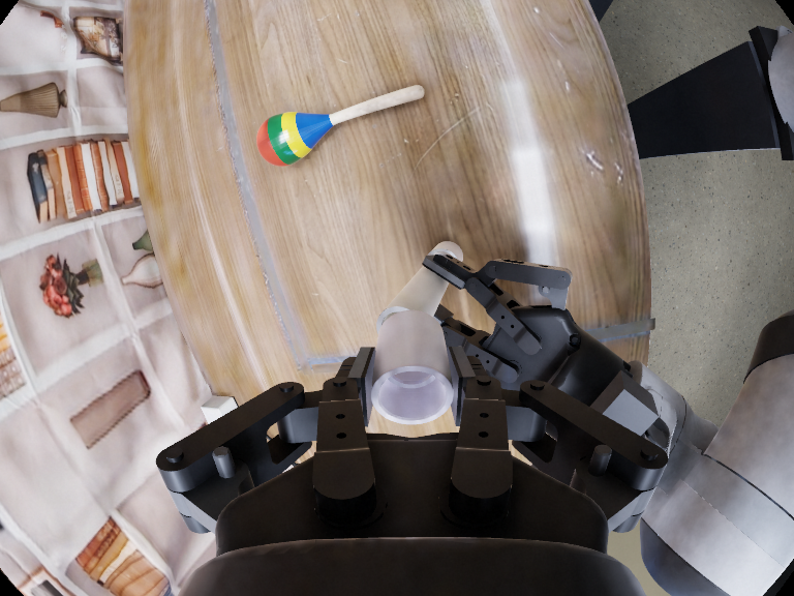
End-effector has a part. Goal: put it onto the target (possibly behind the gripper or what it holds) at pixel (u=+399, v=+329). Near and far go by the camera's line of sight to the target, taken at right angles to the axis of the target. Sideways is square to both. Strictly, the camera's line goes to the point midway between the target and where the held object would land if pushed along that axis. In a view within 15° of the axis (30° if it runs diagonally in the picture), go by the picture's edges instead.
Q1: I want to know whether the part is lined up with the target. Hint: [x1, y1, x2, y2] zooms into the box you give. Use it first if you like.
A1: [310, 260, 470, 420]
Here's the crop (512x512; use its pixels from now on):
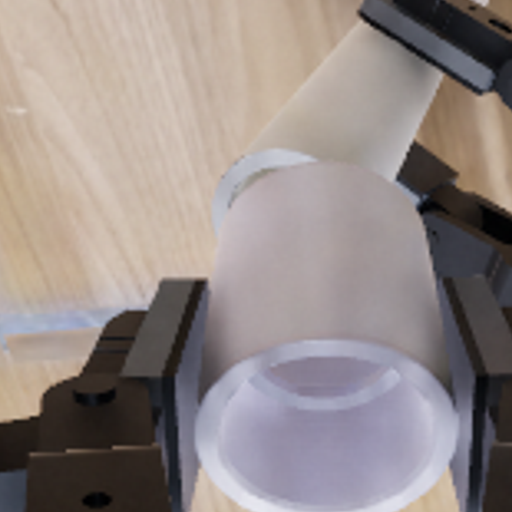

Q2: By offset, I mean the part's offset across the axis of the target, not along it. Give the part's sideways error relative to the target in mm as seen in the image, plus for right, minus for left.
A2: +7.6 mm

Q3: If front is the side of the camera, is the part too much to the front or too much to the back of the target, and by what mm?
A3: Too much to the front, 4.4 mm.

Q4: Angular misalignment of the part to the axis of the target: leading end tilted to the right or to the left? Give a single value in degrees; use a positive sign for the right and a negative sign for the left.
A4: -16

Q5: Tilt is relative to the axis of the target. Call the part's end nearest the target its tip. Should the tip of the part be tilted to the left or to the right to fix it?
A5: The tip should be tilted to the right.

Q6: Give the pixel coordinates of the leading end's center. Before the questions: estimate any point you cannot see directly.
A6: (322, 251)

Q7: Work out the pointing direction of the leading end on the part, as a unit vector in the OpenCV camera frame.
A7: [0.02, -0.45, 0.89]

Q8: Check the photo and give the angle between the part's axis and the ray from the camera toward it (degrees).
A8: 34

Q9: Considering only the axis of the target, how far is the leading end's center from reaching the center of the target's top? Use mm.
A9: 9.1 mm

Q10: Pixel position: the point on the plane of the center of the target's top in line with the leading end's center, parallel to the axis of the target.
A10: (335, 228)
